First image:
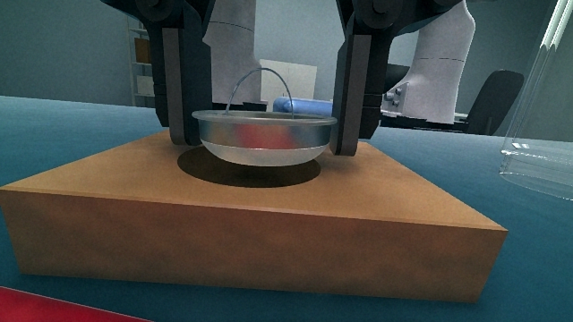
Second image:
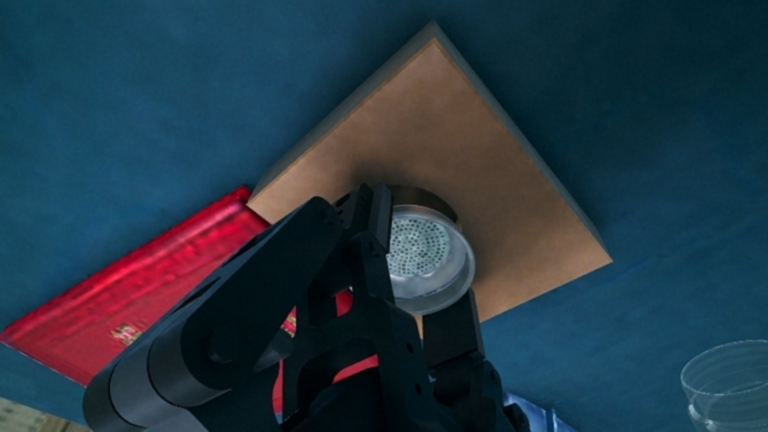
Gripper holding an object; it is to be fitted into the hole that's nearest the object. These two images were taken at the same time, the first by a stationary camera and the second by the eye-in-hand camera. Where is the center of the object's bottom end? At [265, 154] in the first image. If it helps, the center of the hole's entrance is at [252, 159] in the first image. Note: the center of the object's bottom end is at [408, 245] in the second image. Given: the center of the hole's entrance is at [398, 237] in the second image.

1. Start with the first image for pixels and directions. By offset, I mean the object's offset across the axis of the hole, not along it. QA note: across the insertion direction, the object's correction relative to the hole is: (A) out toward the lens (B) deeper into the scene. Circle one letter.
A

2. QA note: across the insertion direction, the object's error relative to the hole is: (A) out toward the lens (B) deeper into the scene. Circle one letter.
B

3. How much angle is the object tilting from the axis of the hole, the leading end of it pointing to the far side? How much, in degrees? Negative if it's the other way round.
-4

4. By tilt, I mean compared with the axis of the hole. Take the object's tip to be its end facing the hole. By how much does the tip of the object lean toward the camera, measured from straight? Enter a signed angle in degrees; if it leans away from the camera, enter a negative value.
4°
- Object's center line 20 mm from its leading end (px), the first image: [267, 101]
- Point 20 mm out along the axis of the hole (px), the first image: [256, 105]
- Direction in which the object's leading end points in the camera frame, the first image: [-0.05, 0.97, 0.24]
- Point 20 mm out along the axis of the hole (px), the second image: [395, 271]
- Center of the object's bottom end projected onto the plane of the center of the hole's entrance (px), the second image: [408, 242]
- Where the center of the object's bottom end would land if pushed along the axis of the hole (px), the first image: [265, 159]
